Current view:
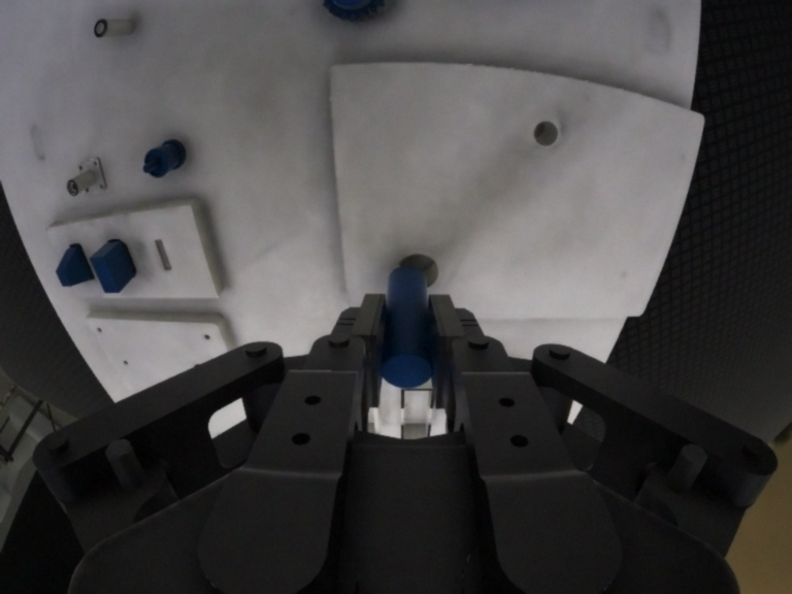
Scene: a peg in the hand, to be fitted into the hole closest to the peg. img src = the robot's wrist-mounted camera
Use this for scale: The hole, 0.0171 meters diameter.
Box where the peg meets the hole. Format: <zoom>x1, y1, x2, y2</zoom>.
<zoom>330, 200, 530, 400</zoom>
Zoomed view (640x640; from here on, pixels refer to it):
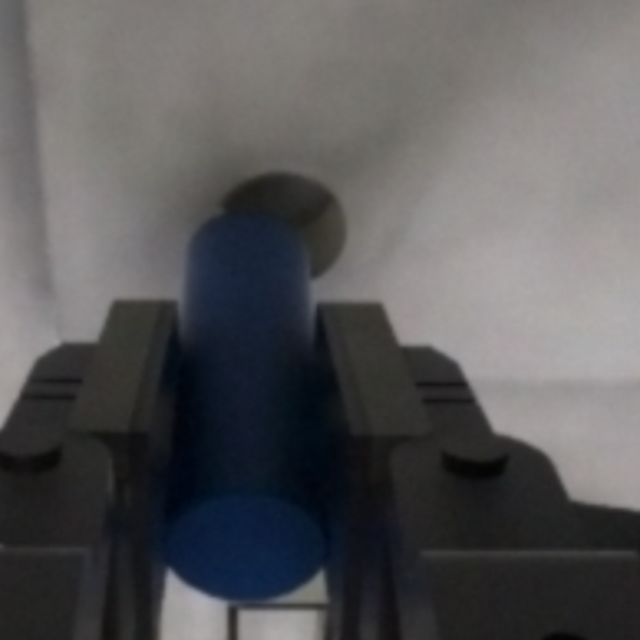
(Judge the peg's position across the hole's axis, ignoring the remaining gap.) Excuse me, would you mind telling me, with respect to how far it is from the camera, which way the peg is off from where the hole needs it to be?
Too far from the camera
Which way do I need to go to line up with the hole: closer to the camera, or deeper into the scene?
Closer to the camera.
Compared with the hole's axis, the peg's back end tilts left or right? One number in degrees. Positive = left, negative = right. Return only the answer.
0
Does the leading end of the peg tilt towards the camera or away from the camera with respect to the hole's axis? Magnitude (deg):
Away, 1°
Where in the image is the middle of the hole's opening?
(279, 232)
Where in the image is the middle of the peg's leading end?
(246, 261)
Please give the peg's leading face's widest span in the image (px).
124 px
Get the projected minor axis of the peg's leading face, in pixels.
104 px
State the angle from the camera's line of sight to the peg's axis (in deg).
33°
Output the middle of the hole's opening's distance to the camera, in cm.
14.8 cm
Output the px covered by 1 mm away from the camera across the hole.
6.6
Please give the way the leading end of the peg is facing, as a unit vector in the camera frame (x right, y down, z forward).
[0.03, -0.58, 0.82]
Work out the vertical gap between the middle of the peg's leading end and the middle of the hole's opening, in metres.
0.004 m
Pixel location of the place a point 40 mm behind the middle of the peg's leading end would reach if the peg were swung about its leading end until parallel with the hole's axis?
(249, 489)
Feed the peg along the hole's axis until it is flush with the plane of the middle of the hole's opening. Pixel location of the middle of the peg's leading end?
(246, 243)
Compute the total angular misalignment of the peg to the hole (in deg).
1°
